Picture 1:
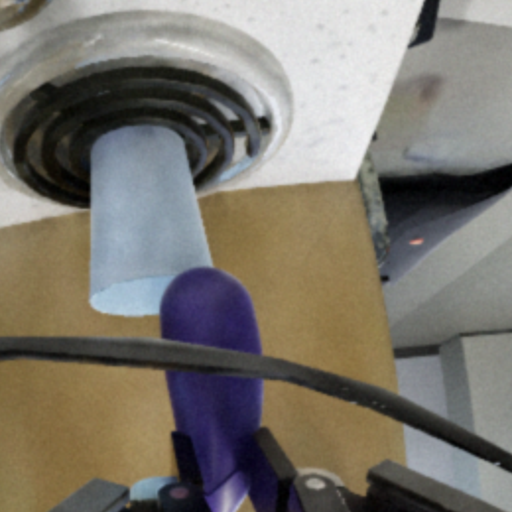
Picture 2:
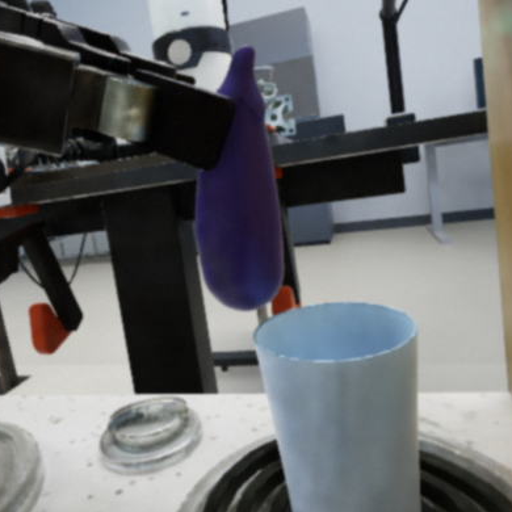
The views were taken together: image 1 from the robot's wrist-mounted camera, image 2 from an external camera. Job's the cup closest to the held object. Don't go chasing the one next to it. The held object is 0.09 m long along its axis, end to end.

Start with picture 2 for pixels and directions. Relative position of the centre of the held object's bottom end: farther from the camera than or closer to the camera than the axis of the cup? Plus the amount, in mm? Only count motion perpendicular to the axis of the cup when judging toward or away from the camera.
23 mm farther

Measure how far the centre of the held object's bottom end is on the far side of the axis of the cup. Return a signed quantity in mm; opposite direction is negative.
+23

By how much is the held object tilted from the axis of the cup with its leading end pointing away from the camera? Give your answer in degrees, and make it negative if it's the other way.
+1

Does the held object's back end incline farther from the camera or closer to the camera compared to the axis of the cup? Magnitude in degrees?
1° closer

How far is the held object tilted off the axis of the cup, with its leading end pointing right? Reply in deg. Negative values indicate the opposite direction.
-5
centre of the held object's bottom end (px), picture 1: (200, 267)
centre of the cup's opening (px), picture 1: (154, 297)
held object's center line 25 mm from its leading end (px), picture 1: (209, 344)
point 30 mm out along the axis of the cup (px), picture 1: (162, 375)
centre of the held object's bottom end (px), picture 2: (247, 309)
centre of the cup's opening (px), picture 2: (331, 327)
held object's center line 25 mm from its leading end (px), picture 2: (243, 241)
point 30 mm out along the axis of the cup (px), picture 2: (319, 230)
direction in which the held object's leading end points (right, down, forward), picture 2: [0.07, 0.99, 0.13]
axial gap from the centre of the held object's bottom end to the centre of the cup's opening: 1 mm
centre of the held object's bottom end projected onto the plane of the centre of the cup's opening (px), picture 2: (248, 312)
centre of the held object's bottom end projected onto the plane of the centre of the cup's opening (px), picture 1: (199, 264)
